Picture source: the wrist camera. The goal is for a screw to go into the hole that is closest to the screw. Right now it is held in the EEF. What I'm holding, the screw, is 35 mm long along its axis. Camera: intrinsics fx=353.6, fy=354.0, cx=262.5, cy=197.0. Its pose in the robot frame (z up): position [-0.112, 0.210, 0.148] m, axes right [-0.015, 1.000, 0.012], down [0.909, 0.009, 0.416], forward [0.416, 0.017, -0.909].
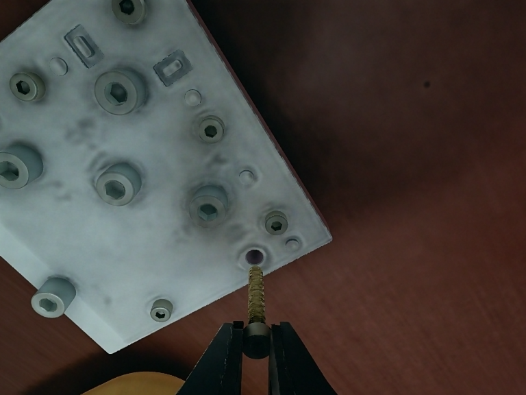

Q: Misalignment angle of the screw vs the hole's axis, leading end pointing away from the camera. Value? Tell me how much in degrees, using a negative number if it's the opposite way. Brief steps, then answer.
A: If it were straight, the screw would be seen about 36° from end-on
It's seen about 34° from end-on
Its tail end leans 36 - 34 = 2° nearer to the camera, so its leading end points further from the camera
Answer: 2
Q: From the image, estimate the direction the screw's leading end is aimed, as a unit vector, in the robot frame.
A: [0.04, -0.02, -1.00]
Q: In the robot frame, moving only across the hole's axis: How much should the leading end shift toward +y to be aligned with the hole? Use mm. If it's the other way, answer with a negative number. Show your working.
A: Move to the right ≈ -0.5 mm, along [0.01, 1.00, 0.00]
Move further from the camera ≈ 3.2 mm, along [1.00, -0.01, 0.00]
y: -0.5 × 1.0 + 3.2 × -0.01 = -0.5 mm
Answer: -0.5
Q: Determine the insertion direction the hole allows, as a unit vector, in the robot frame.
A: [0.00, 0.00, -1.00]
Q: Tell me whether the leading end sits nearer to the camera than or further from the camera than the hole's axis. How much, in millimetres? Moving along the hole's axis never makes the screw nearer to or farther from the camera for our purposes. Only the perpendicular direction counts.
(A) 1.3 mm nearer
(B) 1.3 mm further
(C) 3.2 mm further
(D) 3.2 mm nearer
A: D
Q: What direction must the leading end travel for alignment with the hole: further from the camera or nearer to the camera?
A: Further
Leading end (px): x=255, y=270
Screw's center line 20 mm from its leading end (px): x=256, y=308
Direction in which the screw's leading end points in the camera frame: [-0.03, -0.38, 0.93]
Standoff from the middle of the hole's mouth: 12.3 mm
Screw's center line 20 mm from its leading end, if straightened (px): x=255, y=311
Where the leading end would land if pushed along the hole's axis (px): x=255, y=250
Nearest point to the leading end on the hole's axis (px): x=254, y=277
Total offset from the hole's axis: 3.3 mm
